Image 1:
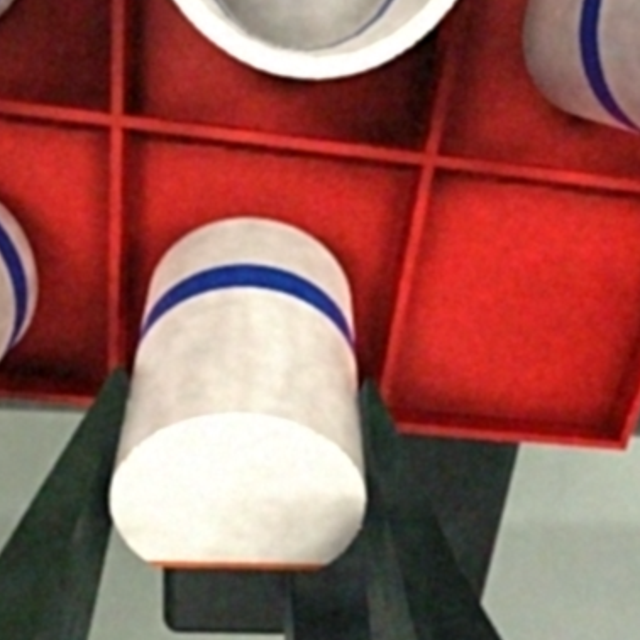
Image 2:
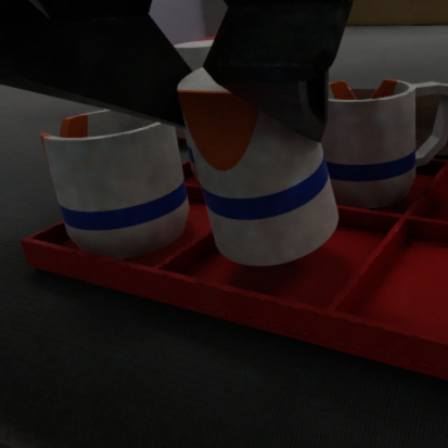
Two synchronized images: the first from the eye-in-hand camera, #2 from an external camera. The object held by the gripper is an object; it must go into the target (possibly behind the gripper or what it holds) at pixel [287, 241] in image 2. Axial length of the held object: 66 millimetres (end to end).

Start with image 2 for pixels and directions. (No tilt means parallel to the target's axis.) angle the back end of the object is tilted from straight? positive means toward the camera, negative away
+9.8°

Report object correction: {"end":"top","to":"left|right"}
{"end":"top","to":"right"}

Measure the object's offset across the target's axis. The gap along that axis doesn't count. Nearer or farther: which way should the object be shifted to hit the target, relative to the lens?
Farther

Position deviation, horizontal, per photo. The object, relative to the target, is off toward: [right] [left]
Left
